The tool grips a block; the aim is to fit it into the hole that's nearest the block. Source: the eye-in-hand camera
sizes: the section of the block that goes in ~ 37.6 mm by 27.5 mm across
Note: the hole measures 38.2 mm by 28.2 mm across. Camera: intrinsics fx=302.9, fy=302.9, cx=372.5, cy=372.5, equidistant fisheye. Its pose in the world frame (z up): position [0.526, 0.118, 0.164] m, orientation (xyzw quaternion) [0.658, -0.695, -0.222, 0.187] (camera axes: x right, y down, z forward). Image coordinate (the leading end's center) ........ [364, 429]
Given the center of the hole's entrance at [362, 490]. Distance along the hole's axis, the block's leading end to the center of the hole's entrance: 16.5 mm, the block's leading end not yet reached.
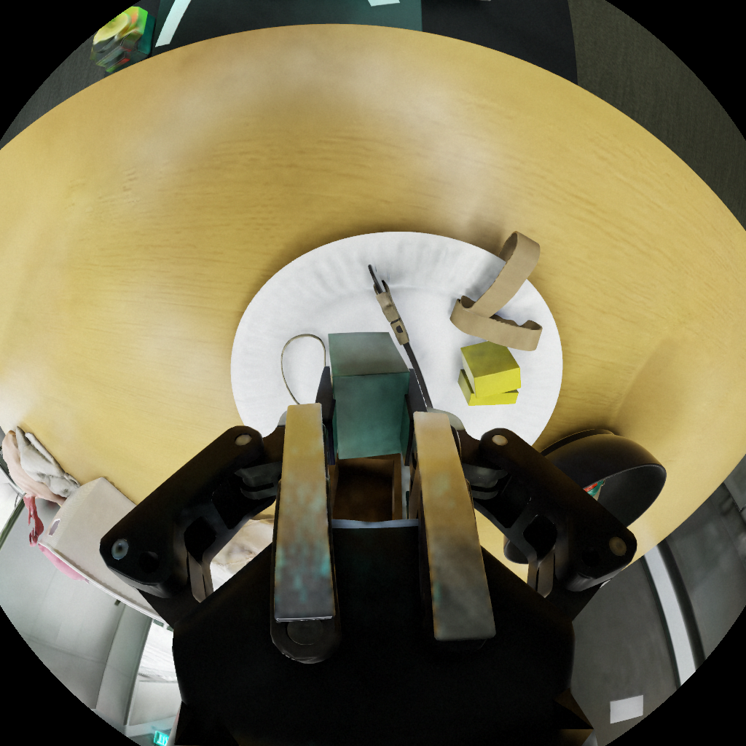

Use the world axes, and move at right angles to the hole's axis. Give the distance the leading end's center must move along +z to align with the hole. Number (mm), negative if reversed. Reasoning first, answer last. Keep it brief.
Move right ≈ -0.8 mm, along [-0.08, -0.99, -0.06]
Move to the far side ≈ -22.4 mm, along [0.00, 0.06, -1.00]
z: -0.8 × -0.06 + -22.4 × -1.0 = 22.4 mm
So: 22.4
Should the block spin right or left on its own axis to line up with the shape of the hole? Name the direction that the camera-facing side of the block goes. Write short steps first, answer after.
Across its leading end, its midline runs from [334, 431] to [392, 427]
Matched to the hole, that would run from [334, 428] to [393, 430]
So it's rolled about 12° right
So: Left
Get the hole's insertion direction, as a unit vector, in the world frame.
[-1.00, 0.08, 0.00]
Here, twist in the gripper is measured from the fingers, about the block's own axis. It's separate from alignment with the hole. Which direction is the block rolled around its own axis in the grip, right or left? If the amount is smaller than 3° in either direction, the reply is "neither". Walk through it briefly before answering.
Across its leading end, its midline runs from [334, 431] to [392, 427]
Square in the fingers, that would run from [334, 429] to [393, 429]
So it's rolled about 8° right
So: Right
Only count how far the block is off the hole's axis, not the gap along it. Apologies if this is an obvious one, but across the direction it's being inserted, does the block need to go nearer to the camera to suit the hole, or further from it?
nearer
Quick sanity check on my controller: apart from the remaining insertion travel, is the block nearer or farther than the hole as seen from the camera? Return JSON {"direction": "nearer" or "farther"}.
{"direction": "farther"}
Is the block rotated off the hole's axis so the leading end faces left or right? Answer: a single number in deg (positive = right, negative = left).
0
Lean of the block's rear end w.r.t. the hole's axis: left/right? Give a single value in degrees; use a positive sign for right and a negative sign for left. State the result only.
0
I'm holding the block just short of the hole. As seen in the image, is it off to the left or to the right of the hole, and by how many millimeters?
To the right, 0.8 mm
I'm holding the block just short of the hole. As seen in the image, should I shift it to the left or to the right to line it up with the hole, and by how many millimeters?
To the left, 0.8 mm
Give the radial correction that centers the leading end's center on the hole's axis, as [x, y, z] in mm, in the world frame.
[0.0, -0.5, 22.5]
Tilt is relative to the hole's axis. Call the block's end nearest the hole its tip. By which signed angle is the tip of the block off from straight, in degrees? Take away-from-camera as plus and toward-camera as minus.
-4°
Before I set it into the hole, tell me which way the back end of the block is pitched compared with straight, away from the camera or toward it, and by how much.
Away from the camera by 4°
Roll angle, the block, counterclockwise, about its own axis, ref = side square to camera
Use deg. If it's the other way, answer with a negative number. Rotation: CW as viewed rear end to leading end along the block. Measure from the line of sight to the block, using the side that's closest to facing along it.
8
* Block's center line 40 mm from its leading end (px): [364, 350]
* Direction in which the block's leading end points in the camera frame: [-0.02, 0.87, 0.49]
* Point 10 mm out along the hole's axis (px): [362, 477]
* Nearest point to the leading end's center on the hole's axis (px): [362, 467]
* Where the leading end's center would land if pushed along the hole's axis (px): [364, 453]
